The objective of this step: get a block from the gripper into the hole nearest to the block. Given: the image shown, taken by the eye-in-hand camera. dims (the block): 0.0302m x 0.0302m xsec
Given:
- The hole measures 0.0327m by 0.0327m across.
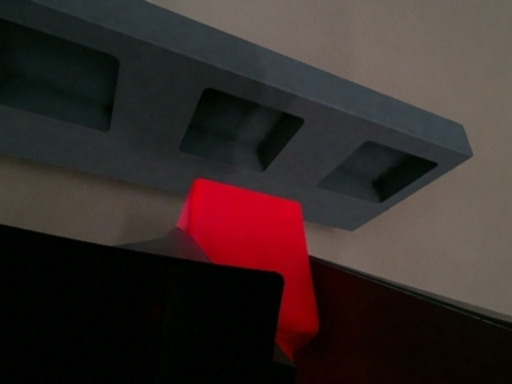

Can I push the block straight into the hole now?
No. Tilt the block's tail end 13° away from the camera, pivoting on its leading end. Roll it 2° clockwise, as seen from its tail end. Shift the block 1.8 mm toward the camera. Then slide it straight in.

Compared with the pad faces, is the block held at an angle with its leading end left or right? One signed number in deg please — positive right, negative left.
0

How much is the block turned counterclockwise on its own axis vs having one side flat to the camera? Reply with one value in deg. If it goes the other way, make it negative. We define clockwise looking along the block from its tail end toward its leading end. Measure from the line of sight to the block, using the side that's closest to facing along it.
-19

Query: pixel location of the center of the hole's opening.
[238, 136]

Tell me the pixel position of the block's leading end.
[232, 224]

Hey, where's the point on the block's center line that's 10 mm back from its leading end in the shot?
[232, 253]

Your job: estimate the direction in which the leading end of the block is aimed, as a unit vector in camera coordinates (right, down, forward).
[-0.04, -0.72, 0.69]

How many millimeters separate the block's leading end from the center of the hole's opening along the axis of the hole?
31.3 mm

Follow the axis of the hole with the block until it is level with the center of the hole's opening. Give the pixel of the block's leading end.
[237, 139]
